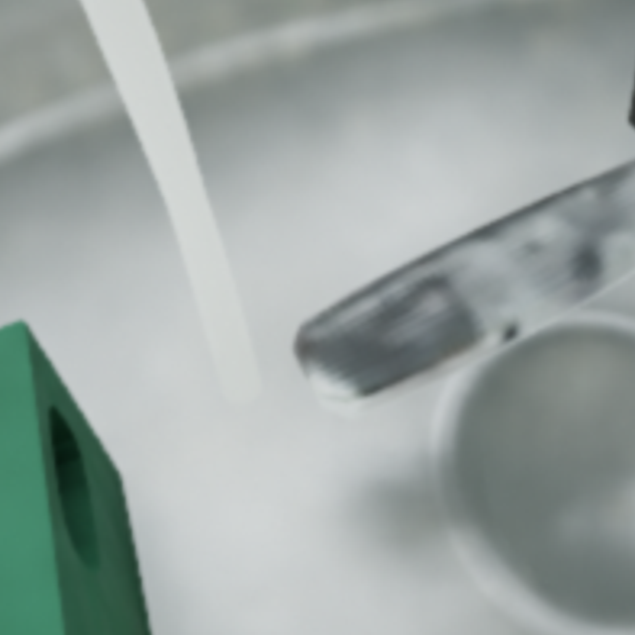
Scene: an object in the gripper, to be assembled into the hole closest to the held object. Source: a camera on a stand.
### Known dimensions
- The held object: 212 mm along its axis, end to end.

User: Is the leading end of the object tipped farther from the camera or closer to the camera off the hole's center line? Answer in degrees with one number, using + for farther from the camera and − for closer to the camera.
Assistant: 2
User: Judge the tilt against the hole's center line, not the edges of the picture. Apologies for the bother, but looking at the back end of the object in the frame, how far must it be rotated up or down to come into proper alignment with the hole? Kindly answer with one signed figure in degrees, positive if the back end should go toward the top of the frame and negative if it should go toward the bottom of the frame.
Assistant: -7°
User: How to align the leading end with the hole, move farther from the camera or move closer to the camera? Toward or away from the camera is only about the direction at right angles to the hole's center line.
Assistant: closer
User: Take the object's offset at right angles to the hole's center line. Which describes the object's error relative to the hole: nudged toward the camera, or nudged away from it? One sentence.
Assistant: It's nudged away from the camera.
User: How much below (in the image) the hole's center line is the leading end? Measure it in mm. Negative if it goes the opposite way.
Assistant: -3.5
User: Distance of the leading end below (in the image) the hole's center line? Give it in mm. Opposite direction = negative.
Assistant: -3.5
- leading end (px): x=307, y=377
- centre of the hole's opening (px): x=74, y=487
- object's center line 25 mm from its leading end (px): x=470, y=296
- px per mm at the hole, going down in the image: 8.6
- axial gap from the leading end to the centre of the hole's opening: 30.7 mm
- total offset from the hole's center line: 11.8 mm
